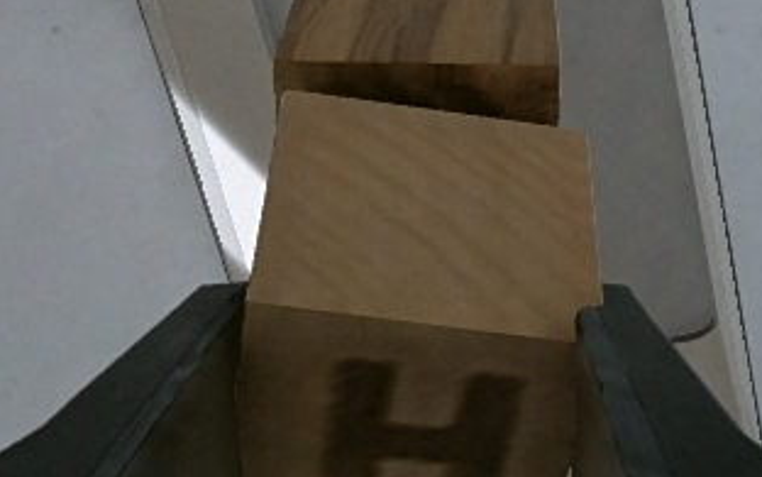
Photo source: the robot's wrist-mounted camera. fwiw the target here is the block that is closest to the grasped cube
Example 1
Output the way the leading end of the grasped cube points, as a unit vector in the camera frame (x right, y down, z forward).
[0.01, -0.58, 0.82]
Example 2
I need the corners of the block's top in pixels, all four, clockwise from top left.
[269, 58], [563, 63], [553, 312], [281, 307]
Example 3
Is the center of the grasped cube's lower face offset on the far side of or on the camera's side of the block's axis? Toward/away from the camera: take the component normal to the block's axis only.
Far side
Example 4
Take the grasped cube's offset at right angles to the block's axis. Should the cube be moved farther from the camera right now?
No
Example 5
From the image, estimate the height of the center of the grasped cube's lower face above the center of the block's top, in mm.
5.7
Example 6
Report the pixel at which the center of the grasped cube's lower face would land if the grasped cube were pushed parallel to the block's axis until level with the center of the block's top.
[417, 197]
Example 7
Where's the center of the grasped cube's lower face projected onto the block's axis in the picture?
[414, 217]
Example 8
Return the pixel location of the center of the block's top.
[417, 190]
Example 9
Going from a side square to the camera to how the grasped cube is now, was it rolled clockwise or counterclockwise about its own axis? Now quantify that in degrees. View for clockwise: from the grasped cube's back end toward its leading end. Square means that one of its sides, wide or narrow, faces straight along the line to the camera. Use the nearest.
6° clockwise
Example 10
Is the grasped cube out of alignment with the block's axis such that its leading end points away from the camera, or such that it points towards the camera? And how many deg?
10° towards
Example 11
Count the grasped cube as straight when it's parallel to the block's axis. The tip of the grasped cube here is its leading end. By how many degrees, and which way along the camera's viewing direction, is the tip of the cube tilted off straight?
10° toward the camera
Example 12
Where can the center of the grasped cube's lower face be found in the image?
[414, 224]
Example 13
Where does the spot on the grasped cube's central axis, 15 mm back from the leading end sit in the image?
[409, 329]
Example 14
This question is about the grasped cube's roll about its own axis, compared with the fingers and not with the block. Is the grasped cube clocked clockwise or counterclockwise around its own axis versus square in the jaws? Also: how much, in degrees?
9° clockwise
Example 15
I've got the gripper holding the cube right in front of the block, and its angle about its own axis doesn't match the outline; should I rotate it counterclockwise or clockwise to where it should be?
Rotate it 9° counterclockwise.
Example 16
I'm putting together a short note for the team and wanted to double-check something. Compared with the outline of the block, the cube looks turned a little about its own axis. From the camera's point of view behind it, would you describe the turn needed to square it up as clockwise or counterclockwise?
Counterclockwise
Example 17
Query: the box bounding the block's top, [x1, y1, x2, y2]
[269, 58, 563, 312]
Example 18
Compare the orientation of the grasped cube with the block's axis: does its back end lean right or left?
Right
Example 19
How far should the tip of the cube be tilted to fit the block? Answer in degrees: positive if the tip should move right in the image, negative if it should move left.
+2°
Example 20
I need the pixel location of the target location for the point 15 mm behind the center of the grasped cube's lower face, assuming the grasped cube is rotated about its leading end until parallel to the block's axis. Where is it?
[406, 306]
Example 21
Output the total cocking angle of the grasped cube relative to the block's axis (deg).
10
